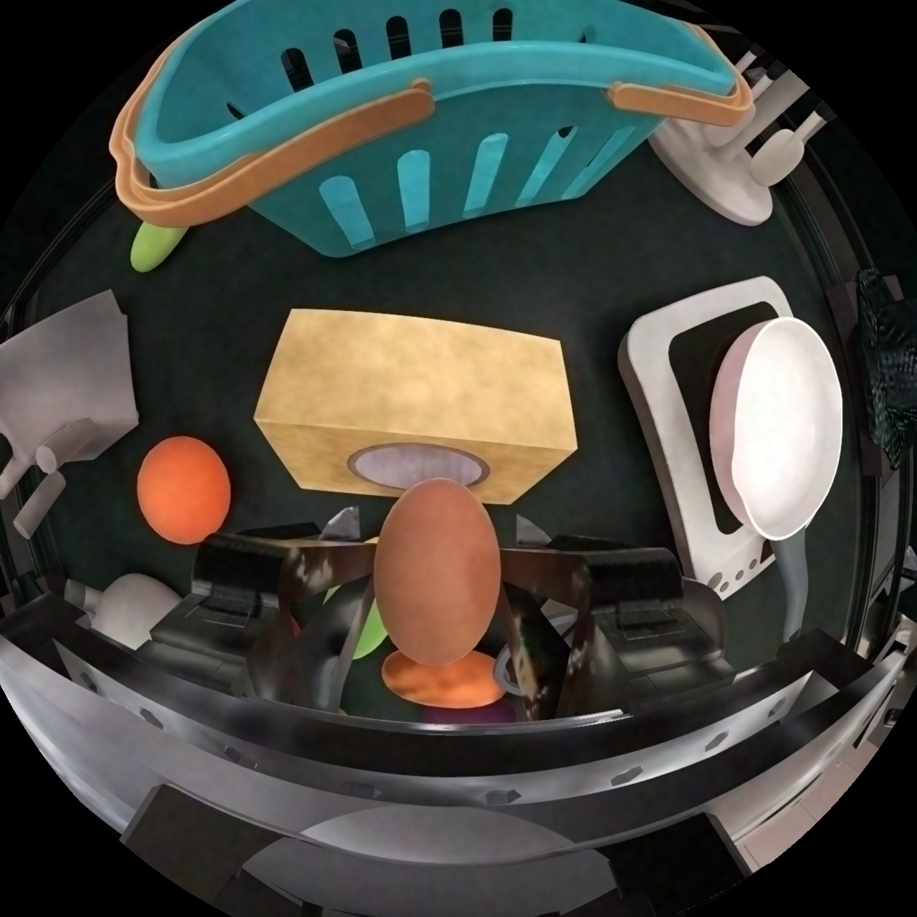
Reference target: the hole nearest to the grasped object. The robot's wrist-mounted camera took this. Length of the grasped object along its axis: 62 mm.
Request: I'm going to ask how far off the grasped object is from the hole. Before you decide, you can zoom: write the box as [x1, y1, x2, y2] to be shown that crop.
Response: [190, 390, 570, 770]
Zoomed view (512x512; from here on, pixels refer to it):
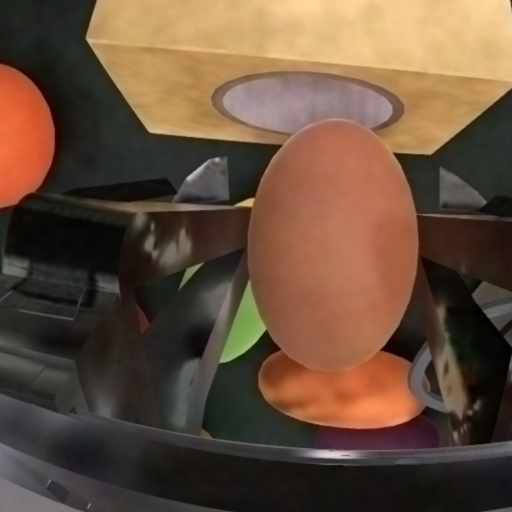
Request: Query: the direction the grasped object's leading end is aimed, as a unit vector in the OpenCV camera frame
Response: [0.02, -0.90, 0.44]
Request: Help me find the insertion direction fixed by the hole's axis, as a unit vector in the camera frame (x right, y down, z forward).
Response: [0.01, -0.92, 0.39]
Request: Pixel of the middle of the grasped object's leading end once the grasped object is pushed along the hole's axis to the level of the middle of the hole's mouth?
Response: x=338, y=112
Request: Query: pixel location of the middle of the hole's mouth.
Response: x=307, y=110
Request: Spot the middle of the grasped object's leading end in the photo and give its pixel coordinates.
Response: x=338, y=122
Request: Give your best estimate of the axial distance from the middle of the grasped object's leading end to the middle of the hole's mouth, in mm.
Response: 3 mm
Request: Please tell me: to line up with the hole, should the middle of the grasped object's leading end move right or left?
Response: Left
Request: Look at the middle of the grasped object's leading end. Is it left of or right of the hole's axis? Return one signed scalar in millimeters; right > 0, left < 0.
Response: 8
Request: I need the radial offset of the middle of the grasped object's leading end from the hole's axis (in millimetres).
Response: 8 mm
